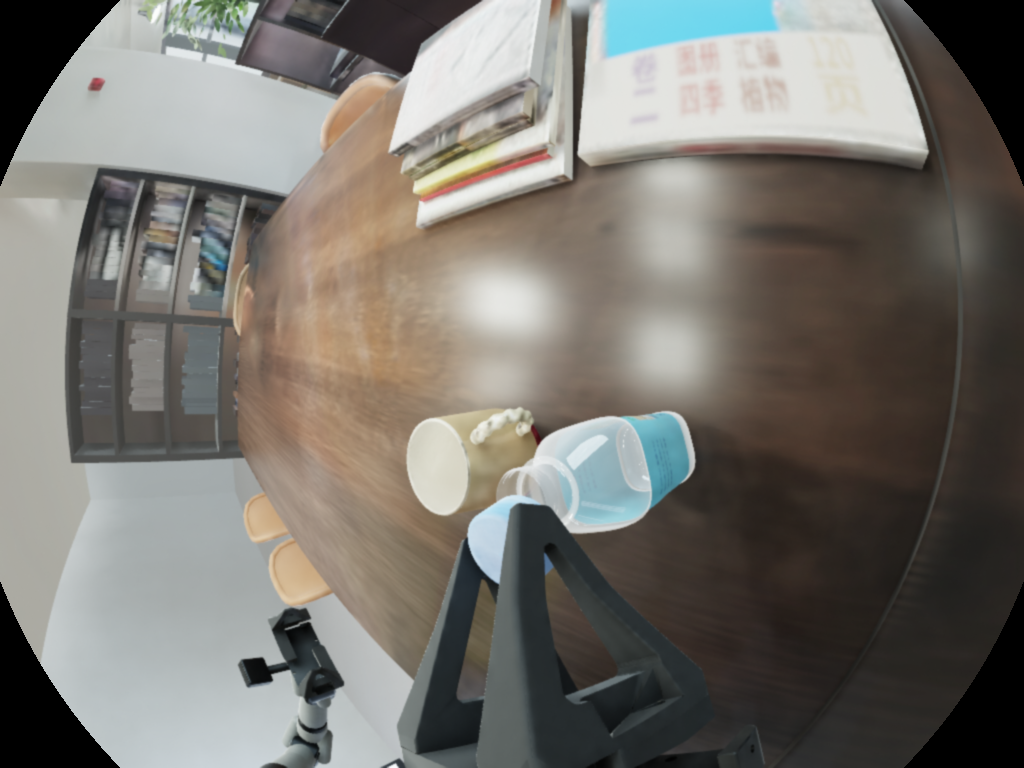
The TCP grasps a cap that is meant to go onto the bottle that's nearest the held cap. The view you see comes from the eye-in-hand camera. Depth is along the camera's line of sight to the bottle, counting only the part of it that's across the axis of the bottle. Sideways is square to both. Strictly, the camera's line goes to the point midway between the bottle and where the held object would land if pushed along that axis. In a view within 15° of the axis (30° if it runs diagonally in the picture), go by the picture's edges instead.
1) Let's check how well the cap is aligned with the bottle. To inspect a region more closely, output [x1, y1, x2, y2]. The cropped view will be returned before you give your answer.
[430, 400, 650, 620]
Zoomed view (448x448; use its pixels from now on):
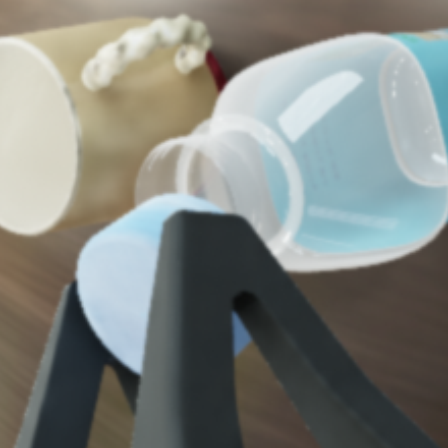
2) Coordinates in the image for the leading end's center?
(198, 270)
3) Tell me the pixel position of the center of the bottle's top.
(185, 208)
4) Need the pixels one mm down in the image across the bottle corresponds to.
5.2
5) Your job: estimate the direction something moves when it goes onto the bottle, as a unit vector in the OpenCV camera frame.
[0.66, 0.02, 0.75]
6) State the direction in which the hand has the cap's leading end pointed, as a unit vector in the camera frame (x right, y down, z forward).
[0.59, -0.18, 0.79]
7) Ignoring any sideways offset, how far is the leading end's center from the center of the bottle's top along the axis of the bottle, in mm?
9.2 mm
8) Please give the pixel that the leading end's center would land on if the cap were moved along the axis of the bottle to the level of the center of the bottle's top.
(229, 256)
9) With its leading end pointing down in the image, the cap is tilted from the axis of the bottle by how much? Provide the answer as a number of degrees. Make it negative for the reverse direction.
-12.1
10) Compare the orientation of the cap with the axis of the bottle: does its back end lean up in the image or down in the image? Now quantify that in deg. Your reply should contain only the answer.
12.1 degrees down
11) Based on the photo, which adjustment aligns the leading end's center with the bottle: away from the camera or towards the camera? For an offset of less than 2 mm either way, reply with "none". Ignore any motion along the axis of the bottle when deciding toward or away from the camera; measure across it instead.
away
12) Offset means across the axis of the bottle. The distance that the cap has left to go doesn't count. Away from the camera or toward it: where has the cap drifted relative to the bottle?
Toward it
